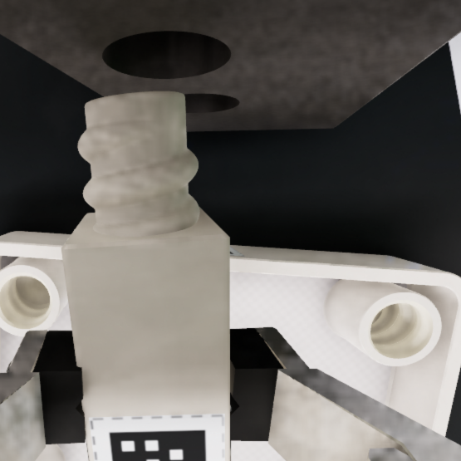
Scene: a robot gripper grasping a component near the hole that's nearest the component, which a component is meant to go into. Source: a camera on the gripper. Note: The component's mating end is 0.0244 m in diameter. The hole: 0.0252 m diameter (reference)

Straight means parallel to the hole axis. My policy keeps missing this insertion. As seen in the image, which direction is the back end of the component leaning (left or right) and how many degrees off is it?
Right, 6.3 degrees

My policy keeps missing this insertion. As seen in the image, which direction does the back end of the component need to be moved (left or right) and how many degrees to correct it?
Left, 6.3 degrees

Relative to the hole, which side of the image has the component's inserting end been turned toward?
Left

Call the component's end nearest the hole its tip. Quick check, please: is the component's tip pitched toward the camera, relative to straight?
Yes

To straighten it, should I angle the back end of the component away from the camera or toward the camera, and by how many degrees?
Toward the camera, 6.7 degrees

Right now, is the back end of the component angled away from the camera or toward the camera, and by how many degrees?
Away from the camera, 6.7 degrees

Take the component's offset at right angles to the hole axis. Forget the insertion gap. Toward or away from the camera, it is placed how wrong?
Too much toward the camera

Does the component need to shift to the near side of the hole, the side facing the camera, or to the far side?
far

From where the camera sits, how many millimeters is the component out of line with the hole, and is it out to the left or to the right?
6 mm, to the left
